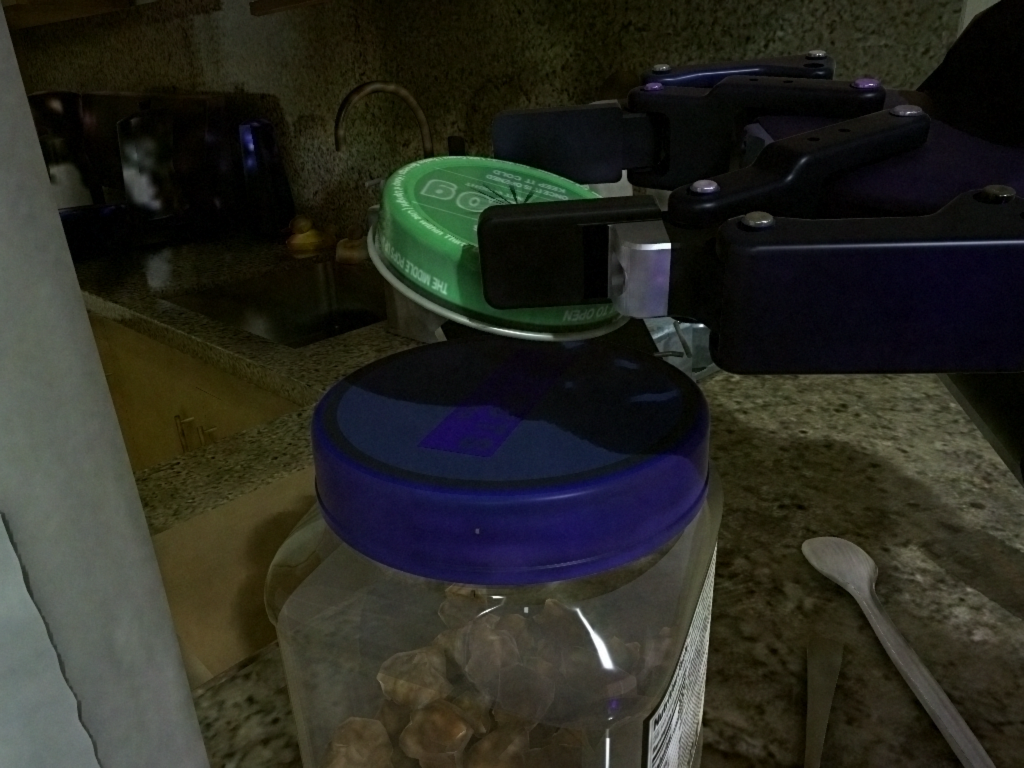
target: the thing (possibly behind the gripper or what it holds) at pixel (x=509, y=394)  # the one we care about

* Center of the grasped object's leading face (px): (505, 264)
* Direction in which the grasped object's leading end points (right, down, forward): [-0.23, 0.79, 0.57]
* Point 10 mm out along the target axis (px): (507, 362)
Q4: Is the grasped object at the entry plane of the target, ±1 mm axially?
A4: No
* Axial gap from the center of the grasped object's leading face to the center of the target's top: 38.8 mm
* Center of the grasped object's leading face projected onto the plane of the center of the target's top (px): (510, 394)
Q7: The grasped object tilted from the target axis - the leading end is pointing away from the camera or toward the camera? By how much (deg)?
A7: 13.4 degrees away
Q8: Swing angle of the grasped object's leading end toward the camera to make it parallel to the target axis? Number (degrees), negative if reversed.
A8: 13.4
